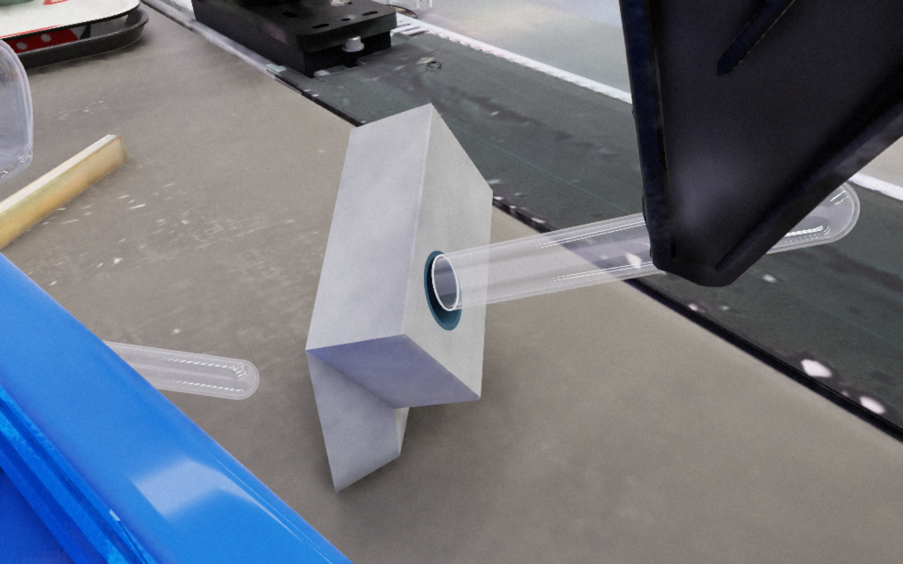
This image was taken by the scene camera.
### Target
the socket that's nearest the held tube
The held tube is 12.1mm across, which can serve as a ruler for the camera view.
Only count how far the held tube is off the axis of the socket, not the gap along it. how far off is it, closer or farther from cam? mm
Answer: closer, 4 mm

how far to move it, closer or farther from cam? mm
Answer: farther, 4 mm

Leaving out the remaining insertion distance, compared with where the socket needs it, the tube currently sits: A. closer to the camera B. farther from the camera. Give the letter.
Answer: A

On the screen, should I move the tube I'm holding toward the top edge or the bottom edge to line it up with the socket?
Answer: bottom

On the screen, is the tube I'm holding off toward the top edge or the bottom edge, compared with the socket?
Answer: top

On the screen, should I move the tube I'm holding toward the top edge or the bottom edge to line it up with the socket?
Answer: bottom
